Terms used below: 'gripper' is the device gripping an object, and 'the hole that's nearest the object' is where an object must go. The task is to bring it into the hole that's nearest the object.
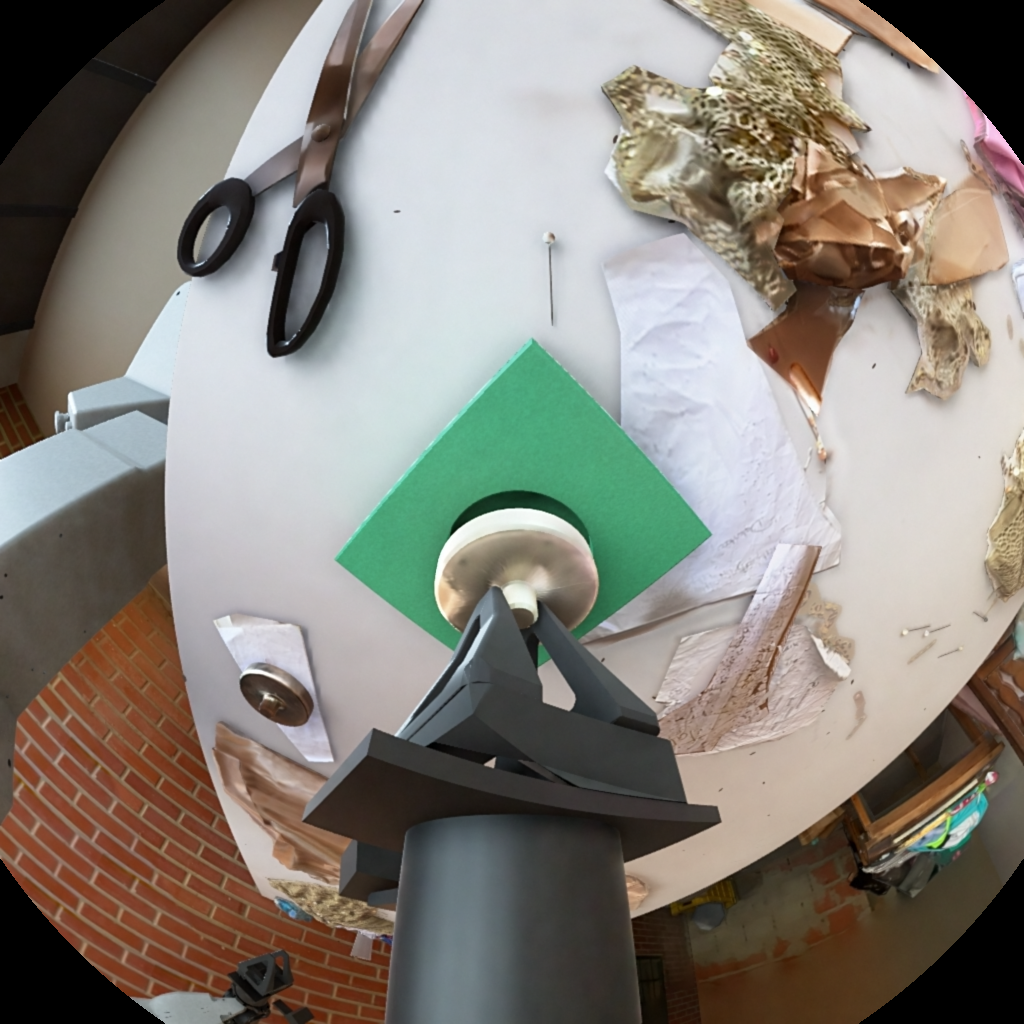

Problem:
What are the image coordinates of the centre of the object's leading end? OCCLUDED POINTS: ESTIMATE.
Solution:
(516, 575)
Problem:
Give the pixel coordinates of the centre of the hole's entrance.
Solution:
(518, 559)
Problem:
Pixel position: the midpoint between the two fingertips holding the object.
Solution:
(510, 603)
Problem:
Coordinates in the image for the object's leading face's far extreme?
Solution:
(512, 629)
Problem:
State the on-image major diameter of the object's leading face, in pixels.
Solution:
155
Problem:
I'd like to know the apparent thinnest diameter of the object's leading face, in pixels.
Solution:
121
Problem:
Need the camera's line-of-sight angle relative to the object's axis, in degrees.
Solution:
39
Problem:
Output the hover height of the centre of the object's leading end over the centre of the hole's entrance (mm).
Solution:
15
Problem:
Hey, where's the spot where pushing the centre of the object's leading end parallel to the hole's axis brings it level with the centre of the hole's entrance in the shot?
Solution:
(517, 558)
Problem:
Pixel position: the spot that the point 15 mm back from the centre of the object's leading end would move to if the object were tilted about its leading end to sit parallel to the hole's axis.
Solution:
(514, 594)
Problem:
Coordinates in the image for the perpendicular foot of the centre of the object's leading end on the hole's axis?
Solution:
(517, 576)
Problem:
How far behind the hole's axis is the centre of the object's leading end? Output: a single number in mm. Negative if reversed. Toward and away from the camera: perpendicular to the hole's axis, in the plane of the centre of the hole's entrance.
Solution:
-1
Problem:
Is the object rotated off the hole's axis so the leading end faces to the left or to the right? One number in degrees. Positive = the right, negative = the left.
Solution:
-5
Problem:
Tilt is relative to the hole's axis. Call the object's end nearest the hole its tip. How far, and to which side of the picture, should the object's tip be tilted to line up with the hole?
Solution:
5° to the right
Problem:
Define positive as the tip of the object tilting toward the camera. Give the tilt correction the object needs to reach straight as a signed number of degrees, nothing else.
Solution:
-6
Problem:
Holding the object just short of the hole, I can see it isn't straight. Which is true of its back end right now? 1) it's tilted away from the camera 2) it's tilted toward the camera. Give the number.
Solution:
1
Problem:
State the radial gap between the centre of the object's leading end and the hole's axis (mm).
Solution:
1
